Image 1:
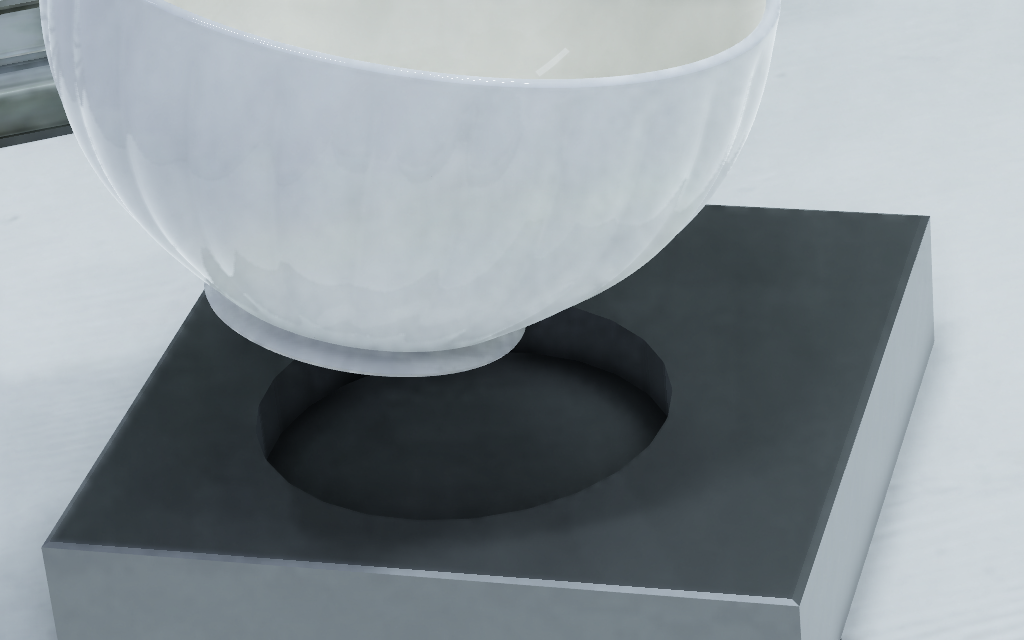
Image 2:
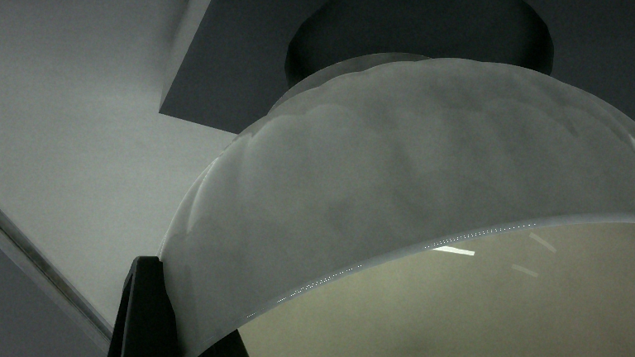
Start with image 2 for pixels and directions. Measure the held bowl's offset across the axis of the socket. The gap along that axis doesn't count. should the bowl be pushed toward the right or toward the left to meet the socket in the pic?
toward the right
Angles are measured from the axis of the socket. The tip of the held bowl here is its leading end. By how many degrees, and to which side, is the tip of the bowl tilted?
14° to the left
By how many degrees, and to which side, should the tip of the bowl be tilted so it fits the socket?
14° to the right
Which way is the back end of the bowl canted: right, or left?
It's canted right.
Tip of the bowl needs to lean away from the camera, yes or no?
No
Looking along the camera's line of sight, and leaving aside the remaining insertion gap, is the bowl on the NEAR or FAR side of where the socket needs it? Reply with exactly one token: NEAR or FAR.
NEAR
